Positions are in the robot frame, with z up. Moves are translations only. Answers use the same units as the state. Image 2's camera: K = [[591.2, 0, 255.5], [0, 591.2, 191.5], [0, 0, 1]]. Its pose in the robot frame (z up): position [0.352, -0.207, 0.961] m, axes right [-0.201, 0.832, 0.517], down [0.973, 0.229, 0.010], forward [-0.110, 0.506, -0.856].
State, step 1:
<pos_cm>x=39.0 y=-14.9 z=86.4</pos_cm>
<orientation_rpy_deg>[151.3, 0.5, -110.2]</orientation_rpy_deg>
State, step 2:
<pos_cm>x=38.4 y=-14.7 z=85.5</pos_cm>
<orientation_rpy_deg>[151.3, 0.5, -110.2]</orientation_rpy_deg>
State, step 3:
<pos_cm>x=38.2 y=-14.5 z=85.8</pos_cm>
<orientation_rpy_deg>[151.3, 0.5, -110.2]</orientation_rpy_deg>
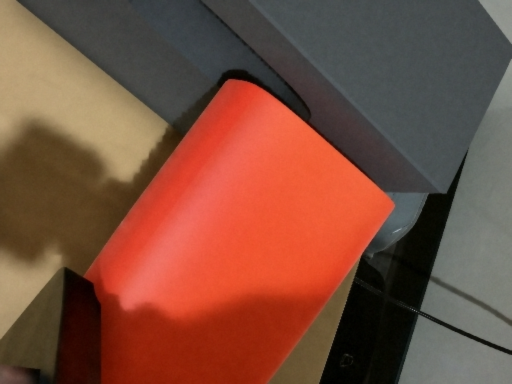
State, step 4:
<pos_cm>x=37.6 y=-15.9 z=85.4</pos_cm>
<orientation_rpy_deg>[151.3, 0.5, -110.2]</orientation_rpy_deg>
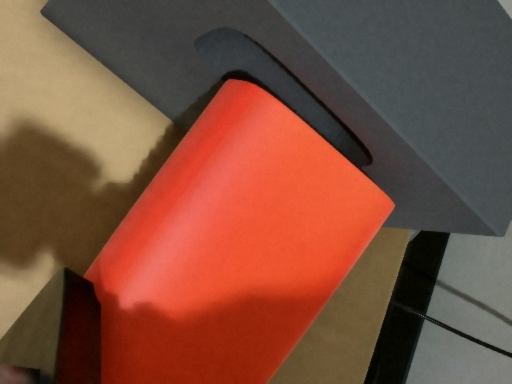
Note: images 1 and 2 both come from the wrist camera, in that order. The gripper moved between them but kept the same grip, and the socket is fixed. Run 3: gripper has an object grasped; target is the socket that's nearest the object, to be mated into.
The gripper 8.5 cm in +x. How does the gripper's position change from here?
x=8.5 y=0.0 z=0.0
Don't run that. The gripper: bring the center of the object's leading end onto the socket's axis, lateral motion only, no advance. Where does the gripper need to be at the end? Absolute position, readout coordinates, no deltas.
x=37.3 y=-16.6 z=84.9
